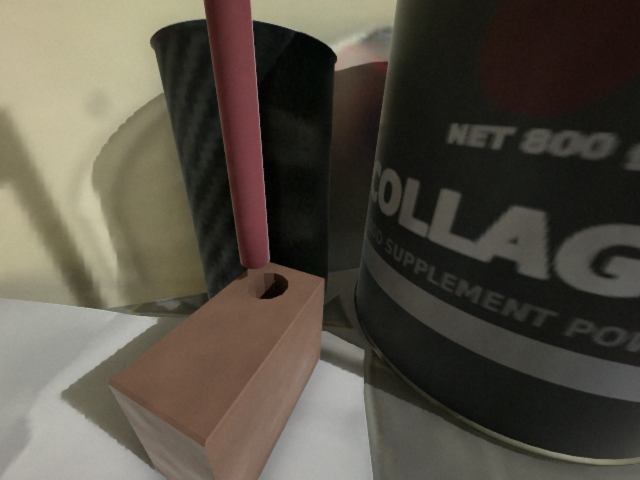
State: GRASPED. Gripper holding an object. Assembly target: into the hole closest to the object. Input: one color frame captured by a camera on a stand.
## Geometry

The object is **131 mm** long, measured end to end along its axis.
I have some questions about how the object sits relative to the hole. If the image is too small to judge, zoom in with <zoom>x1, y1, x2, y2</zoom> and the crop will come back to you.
<zoom>140, 160, 330, 350</zoom>
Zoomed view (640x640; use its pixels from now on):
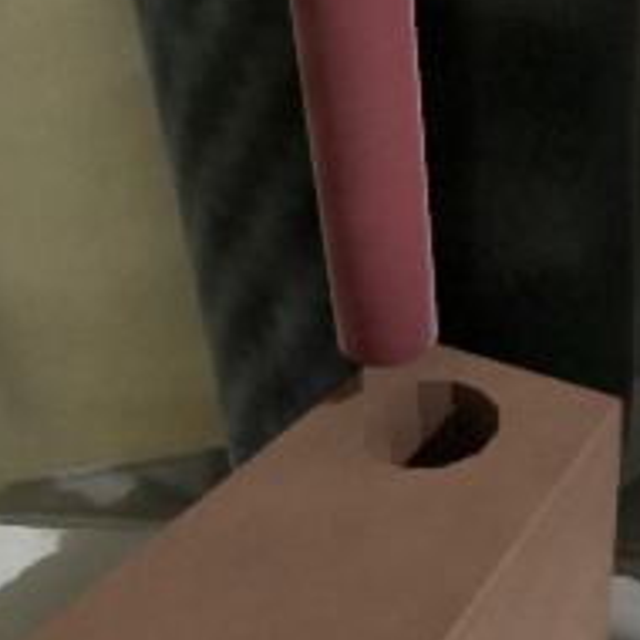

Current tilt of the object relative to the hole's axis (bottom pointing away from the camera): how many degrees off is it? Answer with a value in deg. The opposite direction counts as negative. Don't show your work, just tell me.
1

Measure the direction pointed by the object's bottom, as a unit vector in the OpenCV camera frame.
[-0.03, 0.87, 0.49]

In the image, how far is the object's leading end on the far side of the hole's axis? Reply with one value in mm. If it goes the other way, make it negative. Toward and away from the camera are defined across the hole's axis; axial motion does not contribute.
2.9

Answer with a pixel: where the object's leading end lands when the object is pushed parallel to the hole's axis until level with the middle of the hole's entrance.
(395, 406)

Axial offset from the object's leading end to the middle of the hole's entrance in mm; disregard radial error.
6.7 mm

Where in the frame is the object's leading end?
(389, 347)

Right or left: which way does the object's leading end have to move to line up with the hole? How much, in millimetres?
Right, 3.0 mm

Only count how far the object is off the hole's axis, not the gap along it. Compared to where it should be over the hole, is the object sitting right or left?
left

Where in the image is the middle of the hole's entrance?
(429, 421)

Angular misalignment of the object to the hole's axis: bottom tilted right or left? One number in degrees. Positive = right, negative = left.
1

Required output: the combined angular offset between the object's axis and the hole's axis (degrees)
1°
